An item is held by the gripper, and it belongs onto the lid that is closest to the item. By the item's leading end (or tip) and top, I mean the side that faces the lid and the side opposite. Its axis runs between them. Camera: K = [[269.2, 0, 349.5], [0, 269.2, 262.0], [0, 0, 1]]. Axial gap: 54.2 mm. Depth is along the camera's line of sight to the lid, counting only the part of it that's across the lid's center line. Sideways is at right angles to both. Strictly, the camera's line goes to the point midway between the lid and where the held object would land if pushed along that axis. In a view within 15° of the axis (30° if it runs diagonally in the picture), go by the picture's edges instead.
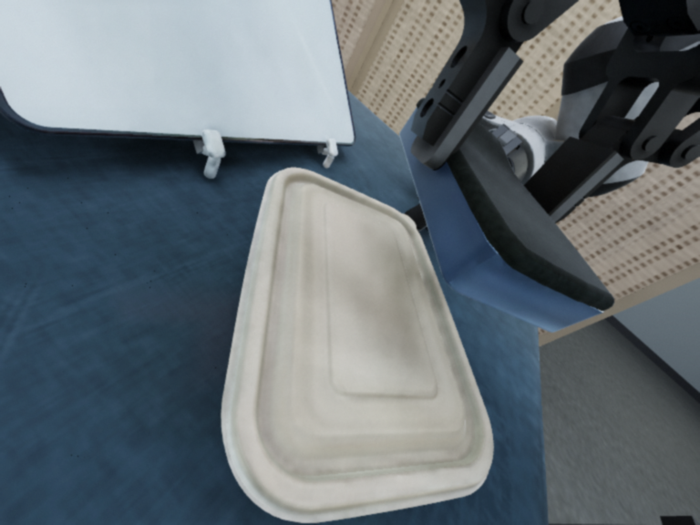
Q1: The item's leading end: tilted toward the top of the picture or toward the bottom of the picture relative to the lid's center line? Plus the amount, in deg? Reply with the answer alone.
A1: 1.0° up
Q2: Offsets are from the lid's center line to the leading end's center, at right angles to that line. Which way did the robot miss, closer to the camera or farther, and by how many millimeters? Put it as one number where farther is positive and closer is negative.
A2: +10.9 mm
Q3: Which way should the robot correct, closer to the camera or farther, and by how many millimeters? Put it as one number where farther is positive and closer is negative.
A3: -10.9 mm
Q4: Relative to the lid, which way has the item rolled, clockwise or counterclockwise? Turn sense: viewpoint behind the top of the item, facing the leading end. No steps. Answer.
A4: clockwise
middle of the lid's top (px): x=373, y=281
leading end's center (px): x=459, y=211
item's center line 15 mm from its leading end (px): x=487, y=185
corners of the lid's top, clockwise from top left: x=323, y=198, x=394, y=227, x=444, y=399, x=330, y=391
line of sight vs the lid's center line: 51.5°
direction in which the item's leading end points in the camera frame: [-0.51, 0.59, 0.63]
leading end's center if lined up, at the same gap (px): x=445, y=209
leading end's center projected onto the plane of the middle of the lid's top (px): x=388, y=279
